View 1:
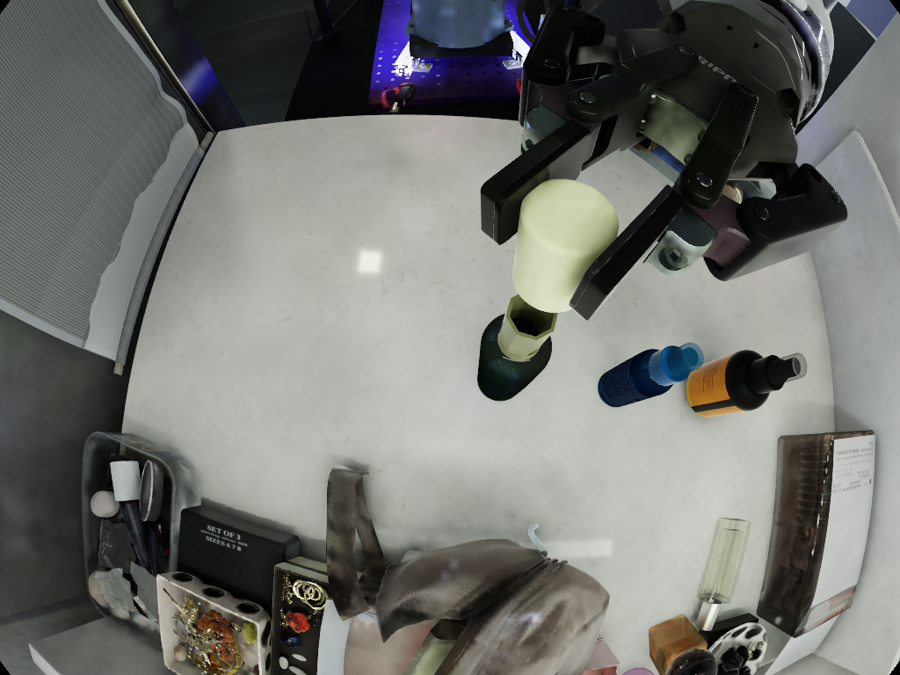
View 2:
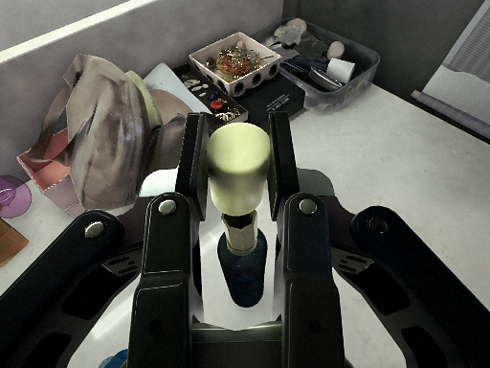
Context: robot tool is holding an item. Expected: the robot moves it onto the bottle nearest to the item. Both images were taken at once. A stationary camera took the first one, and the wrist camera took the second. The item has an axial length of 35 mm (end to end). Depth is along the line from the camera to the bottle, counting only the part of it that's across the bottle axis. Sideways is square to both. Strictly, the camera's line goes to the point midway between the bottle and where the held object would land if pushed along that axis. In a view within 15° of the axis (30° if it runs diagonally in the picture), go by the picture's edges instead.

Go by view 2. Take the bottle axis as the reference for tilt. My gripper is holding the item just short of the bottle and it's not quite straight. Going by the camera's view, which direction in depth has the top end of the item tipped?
Toward the camera
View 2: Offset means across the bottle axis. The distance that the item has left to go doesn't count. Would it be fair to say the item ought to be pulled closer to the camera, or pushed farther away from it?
pushed
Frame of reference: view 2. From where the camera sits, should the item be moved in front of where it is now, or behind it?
behind
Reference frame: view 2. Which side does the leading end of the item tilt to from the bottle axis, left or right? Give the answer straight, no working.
left
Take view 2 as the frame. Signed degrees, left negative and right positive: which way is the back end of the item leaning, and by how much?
+3.9°
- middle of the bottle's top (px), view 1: (532, 313)
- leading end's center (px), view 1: (550, 279)
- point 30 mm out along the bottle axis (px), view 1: (549, 283)
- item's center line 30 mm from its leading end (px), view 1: (572, 224)
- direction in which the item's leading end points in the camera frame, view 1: [0.05, 0.33, 0.94]
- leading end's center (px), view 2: (237, 193)
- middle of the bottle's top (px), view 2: (239, 214)
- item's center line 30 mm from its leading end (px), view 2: (237, 154)
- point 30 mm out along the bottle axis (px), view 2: (234, 186)
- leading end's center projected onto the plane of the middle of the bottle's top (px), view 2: (241, 218)
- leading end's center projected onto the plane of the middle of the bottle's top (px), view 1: (534, 307)
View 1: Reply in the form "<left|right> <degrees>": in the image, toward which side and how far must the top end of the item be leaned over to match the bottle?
right 3.5
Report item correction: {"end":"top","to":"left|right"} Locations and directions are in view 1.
{"end":"top","to":"right"}
